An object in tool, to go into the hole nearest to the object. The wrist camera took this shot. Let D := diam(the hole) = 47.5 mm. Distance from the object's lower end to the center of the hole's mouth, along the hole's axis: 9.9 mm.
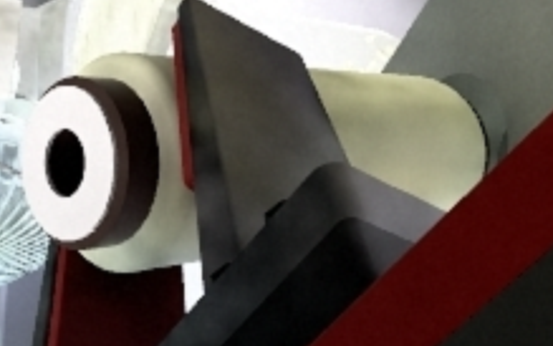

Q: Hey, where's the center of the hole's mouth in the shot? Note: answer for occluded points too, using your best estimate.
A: (451, 153)
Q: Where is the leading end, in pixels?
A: (423, 151)
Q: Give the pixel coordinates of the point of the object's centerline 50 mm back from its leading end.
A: (323, 155)
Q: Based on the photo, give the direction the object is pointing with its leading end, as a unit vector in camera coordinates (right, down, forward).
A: [0.63, 0.03, 0.77]
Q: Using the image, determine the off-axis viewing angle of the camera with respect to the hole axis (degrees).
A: 53.5°
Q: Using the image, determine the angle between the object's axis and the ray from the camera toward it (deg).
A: 26.9°
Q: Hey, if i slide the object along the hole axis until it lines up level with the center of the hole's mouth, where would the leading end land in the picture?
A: (452, 155)
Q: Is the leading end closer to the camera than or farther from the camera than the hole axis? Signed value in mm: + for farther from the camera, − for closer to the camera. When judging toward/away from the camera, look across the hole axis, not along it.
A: -0.4
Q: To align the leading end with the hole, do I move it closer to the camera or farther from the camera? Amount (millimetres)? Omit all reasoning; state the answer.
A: Farther, 0.4 mm
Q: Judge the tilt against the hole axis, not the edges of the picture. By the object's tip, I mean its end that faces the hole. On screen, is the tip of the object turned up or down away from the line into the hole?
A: up
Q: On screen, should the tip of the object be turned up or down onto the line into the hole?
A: down
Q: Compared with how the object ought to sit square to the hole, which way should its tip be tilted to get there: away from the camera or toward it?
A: Toward it
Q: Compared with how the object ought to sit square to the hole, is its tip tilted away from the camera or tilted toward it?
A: Away from the camera
